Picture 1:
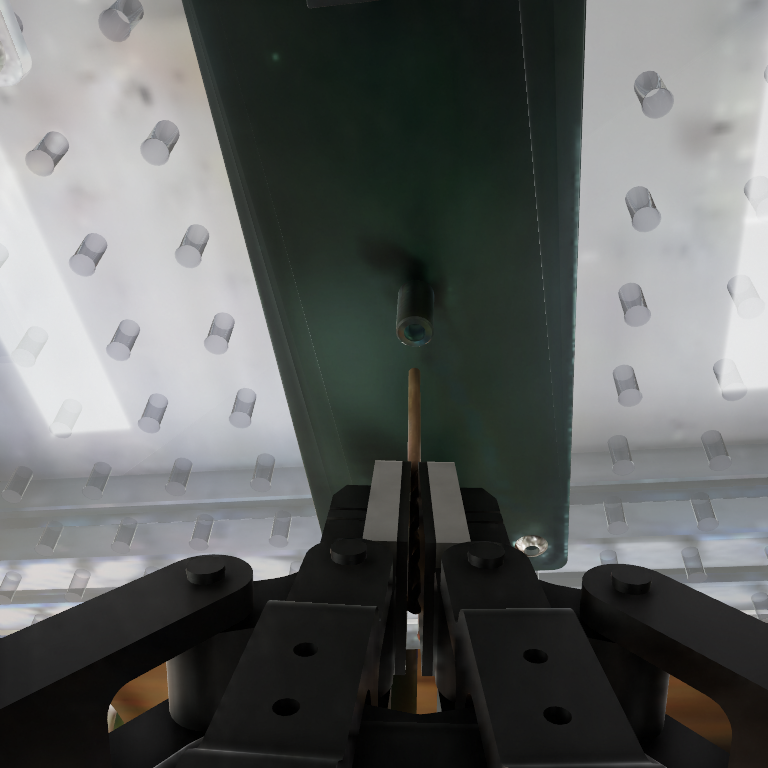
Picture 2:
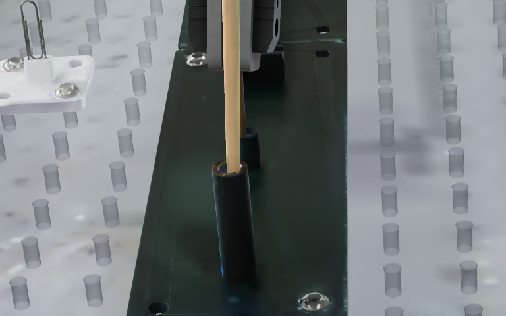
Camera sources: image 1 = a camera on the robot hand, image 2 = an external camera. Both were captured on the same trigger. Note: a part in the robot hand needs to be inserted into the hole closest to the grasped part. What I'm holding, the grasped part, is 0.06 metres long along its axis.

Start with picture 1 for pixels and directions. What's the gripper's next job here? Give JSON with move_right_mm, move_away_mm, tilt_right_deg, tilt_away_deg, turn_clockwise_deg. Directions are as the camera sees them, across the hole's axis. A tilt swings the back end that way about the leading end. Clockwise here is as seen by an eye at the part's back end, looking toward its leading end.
{"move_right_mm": -0.2, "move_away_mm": -8.1, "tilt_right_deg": -1, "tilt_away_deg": 0, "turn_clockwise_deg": 0}
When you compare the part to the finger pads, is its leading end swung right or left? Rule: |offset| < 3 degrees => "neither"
neither
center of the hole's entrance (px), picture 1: (414,332)
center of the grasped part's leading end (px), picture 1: (414,371)
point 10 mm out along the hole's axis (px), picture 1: (413,362)
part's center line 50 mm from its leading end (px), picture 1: (413,562)
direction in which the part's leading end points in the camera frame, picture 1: [0.03, -0.65, 0.76]
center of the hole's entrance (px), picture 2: (247,131)
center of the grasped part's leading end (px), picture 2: (243,135)
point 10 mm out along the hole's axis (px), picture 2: (245,106)
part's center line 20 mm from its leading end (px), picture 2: (239,85)
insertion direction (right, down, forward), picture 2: [0.07, 0.86, 0.50]
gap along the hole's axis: 3 mm
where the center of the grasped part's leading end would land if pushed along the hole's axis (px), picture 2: (243,142)
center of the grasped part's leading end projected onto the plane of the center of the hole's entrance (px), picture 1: (414,363)
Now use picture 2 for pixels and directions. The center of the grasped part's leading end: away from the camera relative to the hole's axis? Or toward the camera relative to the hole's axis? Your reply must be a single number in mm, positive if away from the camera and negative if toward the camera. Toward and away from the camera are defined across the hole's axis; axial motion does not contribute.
-8
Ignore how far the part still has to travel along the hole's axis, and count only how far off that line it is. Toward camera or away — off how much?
8 mm toward the camera.
